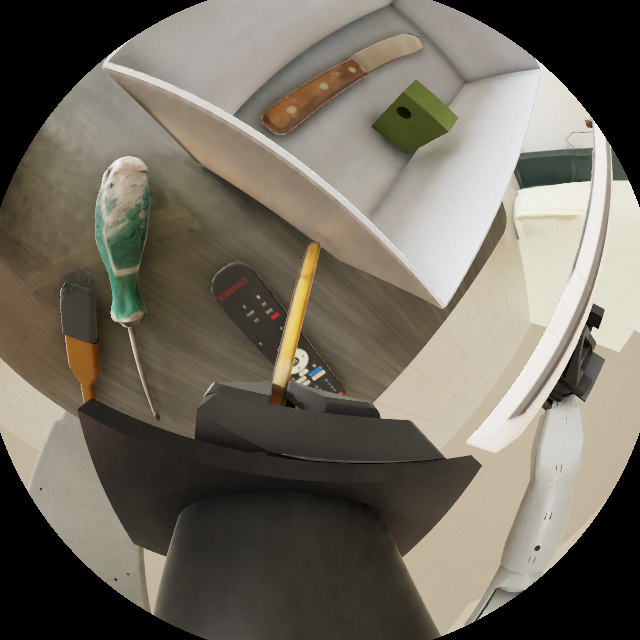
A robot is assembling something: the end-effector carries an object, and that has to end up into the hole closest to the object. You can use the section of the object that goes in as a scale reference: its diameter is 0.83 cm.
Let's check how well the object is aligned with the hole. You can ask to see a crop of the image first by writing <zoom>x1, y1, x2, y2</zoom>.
<zoom>230, 20, 510, 300</zoom>
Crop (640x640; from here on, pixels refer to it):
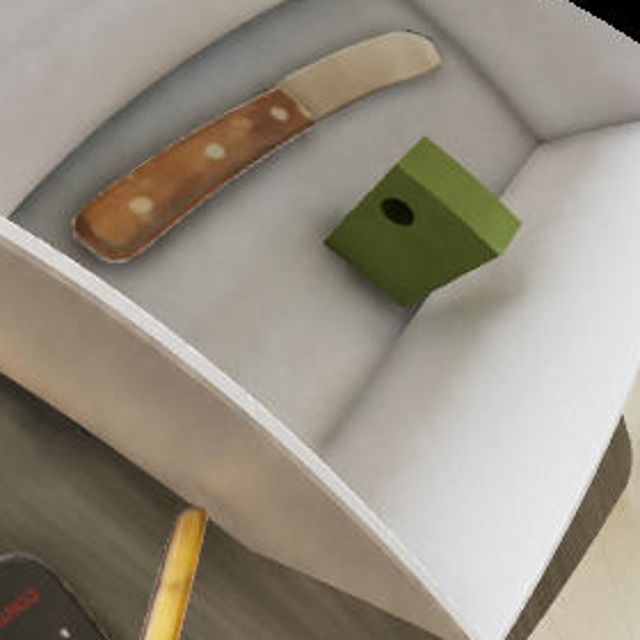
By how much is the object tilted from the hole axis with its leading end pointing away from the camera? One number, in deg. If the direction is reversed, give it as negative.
8
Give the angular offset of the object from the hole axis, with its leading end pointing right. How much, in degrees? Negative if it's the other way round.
-18
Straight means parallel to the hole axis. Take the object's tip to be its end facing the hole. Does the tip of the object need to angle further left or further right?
Further right
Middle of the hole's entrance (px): x=397, y=212
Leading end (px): x=194, y=507
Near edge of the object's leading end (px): x=195, y=504
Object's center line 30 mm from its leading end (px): x=163, y=624
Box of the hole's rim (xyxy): [380, 198, 414, 225]
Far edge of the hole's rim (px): x=390, y=220
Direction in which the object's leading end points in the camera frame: [0.25, -0.96, -0.11]
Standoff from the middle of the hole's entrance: 112.7 mm
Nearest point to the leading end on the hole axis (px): x=181, y=499
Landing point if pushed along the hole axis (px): x=407, y=219
